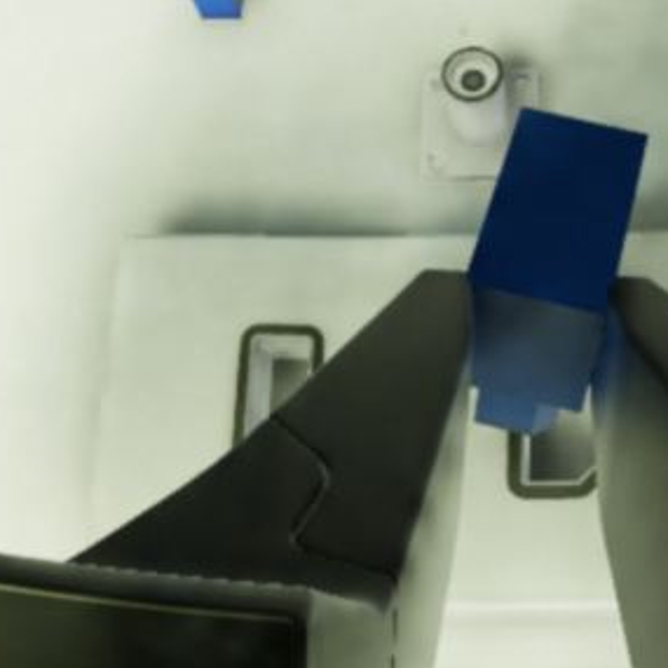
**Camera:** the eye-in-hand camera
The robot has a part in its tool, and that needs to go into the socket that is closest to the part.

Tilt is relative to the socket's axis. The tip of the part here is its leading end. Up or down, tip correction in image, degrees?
Up 18°
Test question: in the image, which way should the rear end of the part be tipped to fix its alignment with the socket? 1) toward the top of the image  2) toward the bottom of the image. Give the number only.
2
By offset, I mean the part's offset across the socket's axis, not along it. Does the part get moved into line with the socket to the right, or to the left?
right
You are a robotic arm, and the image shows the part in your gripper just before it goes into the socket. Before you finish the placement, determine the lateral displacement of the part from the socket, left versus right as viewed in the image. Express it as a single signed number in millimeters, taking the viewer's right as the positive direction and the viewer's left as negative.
-3 mm
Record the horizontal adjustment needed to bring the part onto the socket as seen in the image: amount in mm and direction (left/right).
3 mm right
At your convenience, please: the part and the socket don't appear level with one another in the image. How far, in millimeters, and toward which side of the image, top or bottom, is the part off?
Toward the bottom, 2 mm
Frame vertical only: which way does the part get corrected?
Toward the top
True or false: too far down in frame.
True
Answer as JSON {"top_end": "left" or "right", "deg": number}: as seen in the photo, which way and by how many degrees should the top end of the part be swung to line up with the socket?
{"top_end": "left", "deg": 8}
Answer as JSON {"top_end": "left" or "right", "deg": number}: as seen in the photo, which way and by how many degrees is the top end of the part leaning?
{"top_end": "right", "deg": 8}
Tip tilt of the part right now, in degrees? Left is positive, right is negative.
+8°
